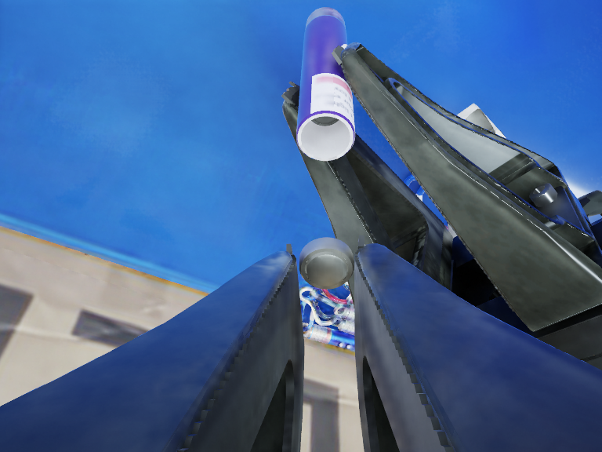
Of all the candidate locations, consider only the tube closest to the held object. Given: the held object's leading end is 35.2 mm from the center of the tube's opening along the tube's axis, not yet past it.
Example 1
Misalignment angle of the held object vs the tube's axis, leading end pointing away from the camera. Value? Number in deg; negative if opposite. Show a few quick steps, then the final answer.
If it were straight, the held object would be seen about 47° from end-on
It's seen about 37° from end-on
Its tail end leans 47 - 37 = 10° closer to the camera, so its leading end points farther from the camera
=> 10
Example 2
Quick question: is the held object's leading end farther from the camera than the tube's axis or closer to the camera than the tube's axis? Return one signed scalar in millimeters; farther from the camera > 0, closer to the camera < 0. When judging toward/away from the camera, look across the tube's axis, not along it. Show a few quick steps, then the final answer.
Leading end at (326, 258), tube at (325, 137)
Gap along the axis ≈ 35.2 mm
Pushed straight in, it lands at (323, 138)
Its miss has a component of 1.1 px farther from the camera
Scale that way ≈ 3.92 px/mm
Offset = 1.1 / 3.92 = 0.3 mm
=> 0.3
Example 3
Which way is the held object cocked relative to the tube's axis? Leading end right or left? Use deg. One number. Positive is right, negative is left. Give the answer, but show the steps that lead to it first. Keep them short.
Leading end at (326, 258)
10 mm back along its center line: (327, 299)
If it were straight, that would be at (327, 307)
The difference has a component of 0.5 px right
At about 6.8 px/mm, that's 0.5 / 6.8 = 0.1 mm
Its tail end leans asin(0.1 / 10) = 1° that way, so its leading end points left
=> -1
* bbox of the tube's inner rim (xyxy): [300, 115, 350, 158]
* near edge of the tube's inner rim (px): (325, 115)
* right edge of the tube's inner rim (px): (350, 136)
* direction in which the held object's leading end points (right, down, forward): [0.03, -0.54, 0.84]
